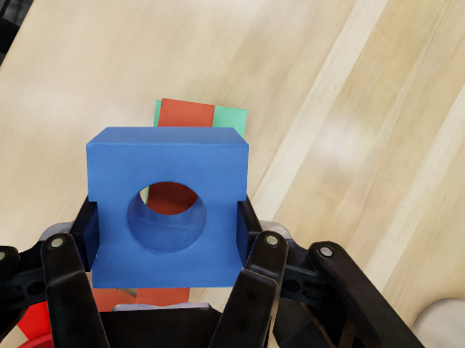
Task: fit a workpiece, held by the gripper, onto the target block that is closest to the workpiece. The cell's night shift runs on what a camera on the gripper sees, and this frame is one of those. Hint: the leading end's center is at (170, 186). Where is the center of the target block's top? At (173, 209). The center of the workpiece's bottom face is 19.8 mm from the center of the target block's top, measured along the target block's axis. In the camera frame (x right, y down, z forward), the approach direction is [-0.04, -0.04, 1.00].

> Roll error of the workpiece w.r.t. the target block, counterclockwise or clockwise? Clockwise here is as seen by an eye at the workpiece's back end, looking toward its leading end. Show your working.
Across its leading end, its midline runs from (108, 186) to (231, 186)
Matched to the target block, that would run from (108, 179) to (230, 193)
So it's rolled about 7° counterclockwise
Final answer: counterclockwise
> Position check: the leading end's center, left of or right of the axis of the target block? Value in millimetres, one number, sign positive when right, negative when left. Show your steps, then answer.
Leading end at (170, 186), target block at (173, 209)
Gap along the axis ≈ 19.8 mm
Pushed straight on, it lands at (170, 178)
Its miss has a component of 3.7 px left
Scale that way ≈ 1.47 px/mm
Offset = 3.7 / 1.47 = 2.5 mm
Final answer: -2.5
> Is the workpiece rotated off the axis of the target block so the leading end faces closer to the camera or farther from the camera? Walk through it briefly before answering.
If it were straight, the workpiece would be seen about 16° from end-on
It's seen about 24° from end-on
Its back end leans 24 - 16 = 8° farther from the camera, so its leading end points closer to the camera
Final answer: closer
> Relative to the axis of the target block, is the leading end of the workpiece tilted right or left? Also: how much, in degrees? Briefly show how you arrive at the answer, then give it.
Leading end at (170, 186)
30 mm back along its center line: (168, 211)
If it were straight, that would be at (169, 204)
The difference has a component of 0.2 px left
At about 1.98 px/mm, that's 0.2 / 1.98 = 0.1 mm
Its back end leans asin(0.1 / 30) = 0° that way
Final answer: 0°
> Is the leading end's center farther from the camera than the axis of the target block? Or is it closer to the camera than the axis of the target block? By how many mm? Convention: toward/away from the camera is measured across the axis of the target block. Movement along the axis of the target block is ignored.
closer, 21.7 mm
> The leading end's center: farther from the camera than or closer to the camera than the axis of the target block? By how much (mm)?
closer, 21.7 mm
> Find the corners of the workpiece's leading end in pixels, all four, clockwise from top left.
(105, 126), (234, 126), (229, 242), (110, 243)
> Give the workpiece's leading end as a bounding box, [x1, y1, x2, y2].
[105, 126, 234, 243]
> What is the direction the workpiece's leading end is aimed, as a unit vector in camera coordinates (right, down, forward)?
[-0.03, -0.17, 0.98]
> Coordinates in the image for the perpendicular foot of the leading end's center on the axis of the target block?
(173, 221)
